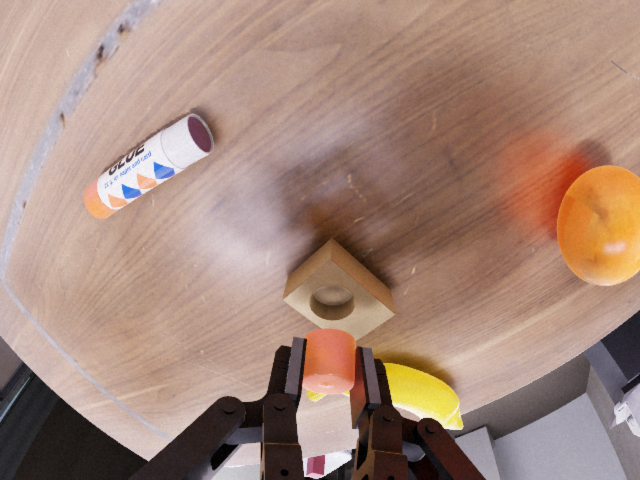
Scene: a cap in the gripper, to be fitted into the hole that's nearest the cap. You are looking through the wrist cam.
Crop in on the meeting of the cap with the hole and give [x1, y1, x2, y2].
[250, 260, 410, 420]
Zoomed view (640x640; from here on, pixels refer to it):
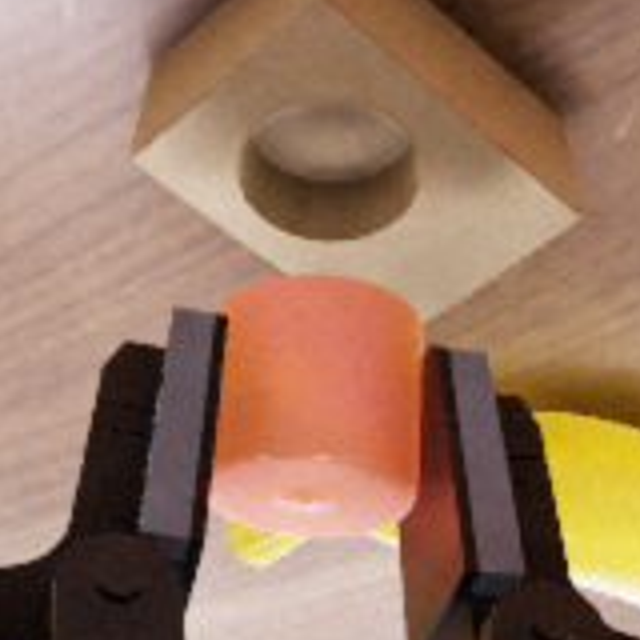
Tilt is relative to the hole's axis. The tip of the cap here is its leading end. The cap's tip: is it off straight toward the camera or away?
Toward, by 12°.
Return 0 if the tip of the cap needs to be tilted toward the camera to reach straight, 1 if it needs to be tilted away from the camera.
1
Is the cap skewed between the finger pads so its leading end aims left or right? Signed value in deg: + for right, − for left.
0
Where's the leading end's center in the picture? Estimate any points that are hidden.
(319, 329)
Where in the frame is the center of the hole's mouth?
(329, 174)
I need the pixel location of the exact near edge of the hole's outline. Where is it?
(332, 100)
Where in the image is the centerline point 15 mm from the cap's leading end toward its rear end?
(311, 429)
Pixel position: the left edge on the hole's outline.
(236, 170)
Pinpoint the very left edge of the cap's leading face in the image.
(215, 321)
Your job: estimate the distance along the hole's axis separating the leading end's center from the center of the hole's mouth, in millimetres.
32.3 mm
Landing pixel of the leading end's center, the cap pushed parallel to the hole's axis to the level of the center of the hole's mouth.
(326, 174)
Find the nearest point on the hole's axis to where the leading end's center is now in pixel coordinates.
(322, 329)
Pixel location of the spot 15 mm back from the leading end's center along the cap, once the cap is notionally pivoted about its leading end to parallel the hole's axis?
(314, 416)
